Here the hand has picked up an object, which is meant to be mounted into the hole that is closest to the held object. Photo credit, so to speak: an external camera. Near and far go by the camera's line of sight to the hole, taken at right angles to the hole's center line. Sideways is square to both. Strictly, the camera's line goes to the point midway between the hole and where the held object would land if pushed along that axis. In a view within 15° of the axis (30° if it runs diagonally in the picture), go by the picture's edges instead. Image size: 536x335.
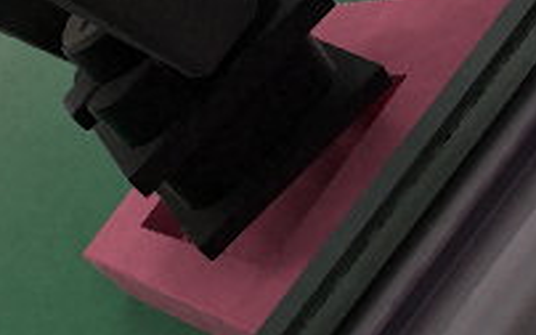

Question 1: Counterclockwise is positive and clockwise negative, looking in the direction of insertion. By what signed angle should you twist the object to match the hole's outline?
+19°

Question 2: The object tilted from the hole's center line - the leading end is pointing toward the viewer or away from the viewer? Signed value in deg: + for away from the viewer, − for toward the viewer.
-2

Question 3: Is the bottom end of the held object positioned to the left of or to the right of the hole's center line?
right

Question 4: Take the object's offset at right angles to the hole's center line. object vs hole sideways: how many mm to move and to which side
1.7 mm, left

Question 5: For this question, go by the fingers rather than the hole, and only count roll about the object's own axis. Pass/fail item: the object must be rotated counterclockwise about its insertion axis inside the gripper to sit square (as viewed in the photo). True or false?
True

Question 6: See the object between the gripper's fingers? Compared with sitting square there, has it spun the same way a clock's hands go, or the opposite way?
It has spun the same way as a clock's hands, by 18°.

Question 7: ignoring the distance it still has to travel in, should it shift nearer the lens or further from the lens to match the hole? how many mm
further from the lens, 3.5 mm

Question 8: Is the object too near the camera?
Yes

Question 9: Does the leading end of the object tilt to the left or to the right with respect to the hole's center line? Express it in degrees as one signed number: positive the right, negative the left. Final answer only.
1
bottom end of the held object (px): (253, 137)
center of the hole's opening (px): (259, 158)
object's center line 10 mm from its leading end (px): (220, 98)
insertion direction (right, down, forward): [0.59, 0.51, 0.62]
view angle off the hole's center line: 60 degrees
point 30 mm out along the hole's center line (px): (161, 39)
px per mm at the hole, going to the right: 5.2
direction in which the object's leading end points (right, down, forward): [0.62, 0.51, 0.59]
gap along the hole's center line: 6.2 mm
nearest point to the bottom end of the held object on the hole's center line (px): (241, 136)
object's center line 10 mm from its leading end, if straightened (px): (221, 98)
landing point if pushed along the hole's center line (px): (271, 160)
